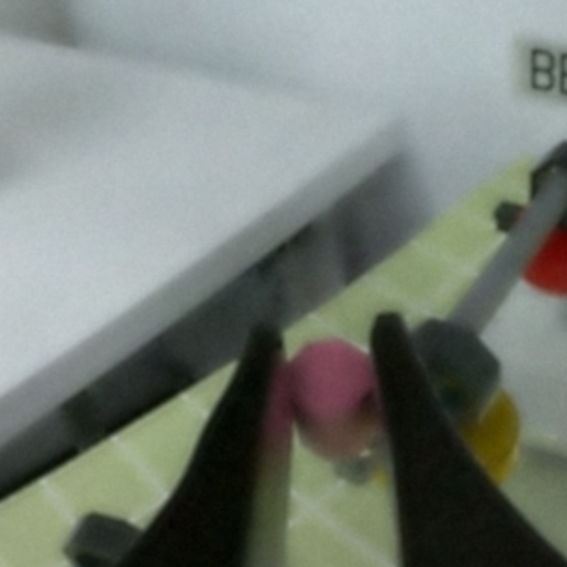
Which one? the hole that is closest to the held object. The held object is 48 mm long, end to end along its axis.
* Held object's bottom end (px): [345, 471]
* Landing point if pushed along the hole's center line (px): [346, 478]

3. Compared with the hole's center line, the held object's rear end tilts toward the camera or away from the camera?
Toward

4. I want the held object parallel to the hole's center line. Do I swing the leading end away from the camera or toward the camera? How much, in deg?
15° toward

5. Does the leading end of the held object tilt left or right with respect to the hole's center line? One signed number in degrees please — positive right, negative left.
0
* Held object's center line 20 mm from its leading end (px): [339, 437]

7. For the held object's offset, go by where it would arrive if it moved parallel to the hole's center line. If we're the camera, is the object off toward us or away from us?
toward us

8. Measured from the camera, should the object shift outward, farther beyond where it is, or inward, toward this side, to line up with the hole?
Outward
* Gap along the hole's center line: 2.7 mm
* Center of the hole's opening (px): [363, 444]
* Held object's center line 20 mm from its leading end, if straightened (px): [336, 417]
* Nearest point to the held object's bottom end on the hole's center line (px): [362, 437]
